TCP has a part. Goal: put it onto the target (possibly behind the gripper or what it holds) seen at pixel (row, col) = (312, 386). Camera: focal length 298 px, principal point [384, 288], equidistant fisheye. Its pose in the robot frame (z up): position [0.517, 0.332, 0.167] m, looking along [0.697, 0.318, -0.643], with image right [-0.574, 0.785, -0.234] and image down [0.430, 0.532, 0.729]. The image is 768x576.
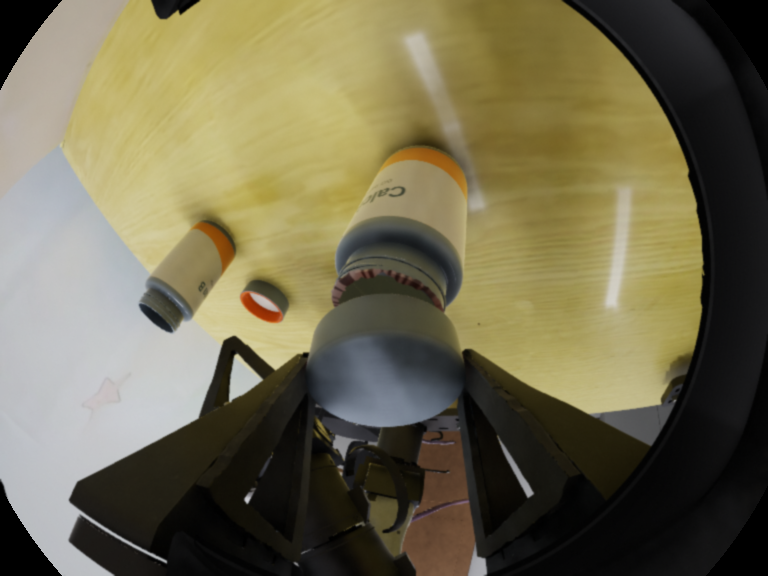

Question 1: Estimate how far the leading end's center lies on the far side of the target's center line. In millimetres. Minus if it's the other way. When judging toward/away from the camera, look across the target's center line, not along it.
7.1

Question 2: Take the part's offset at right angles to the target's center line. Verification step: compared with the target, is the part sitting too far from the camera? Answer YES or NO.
YES

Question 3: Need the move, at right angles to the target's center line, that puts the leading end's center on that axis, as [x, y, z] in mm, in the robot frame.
[-4.7, -6.4, 0.0]

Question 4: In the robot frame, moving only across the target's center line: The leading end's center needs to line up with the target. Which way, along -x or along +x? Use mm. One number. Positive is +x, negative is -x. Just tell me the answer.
-4.7

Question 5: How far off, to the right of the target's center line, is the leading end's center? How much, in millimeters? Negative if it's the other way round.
3.5

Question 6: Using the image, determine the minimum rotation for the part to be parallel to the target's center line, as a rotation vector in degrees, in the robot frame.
[3, 19, 0]

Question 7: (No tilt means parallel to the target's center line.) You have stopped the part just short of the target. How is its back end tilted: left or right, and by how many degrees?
Right, 11°

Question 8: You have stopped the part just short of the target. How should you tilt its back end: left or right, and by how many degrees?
Left, 11°

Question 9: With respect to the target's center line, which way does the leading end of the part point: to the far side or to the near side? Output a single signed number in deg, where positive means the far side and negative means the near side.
16

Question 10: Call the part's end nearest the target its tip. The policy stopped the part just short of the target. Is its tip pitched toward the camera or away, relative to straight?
Its tip is pitched away from the camera.
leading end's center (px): [385, 352]
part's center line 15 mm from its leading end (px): [385, 387]
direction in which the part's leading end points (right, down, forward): [0.00, -0.58, 0.82]
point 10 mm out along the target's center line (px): [379, 336]
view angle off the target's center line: 54 deg
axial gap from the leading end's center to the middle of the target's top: 11.3 mm
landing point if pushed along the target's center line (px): [392, 326]
